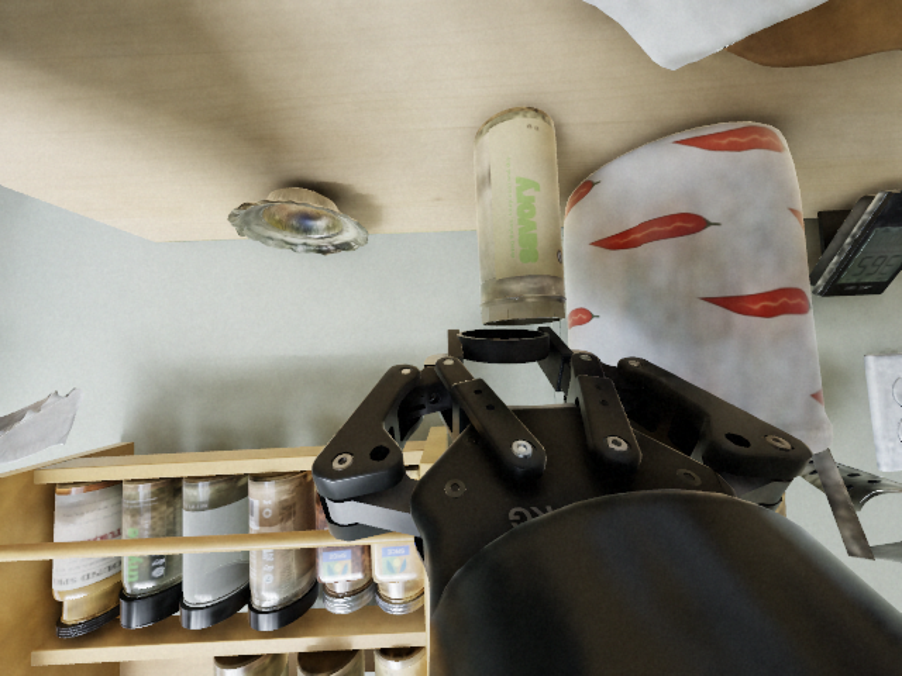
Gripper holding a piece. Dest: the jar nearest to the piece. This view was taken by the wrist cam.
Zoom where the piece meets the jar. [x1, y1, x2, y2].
[370, 240, 610, 480]
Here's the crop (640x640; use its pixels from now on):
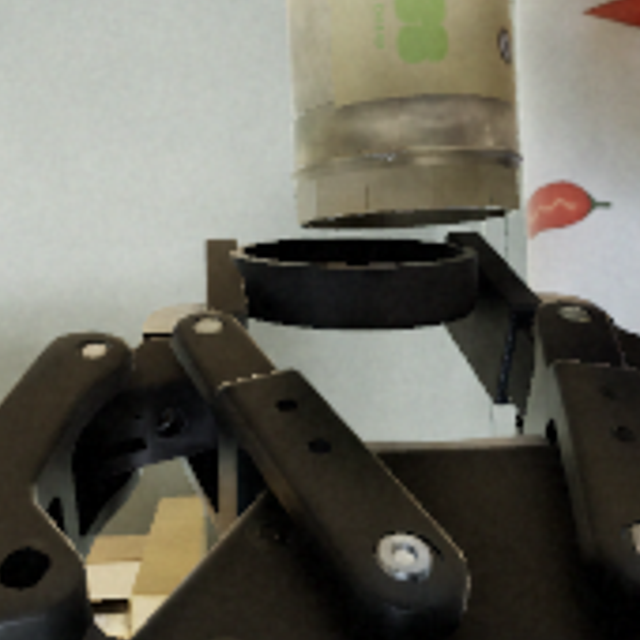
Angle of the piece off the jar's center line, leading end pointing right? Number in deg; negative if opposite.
4
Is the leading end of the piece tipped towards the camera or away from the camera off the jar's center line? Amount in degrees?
10° towards
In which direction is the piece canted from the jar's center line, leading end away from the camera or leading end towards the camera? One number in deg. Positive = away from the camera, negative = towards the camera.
-10
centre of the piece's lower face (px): (350, 249)
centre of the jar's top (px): (405, 220)
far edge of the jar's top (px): (402, 228)
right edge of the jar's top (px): (518, 213)
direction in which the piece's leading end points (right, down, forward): [-0.02, -0.99, -0.14]
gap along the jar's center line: 5.5 mm
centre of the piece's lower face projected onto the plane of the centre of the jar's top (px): (348, 223)
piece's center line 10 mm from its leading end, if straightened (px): (352, 297)
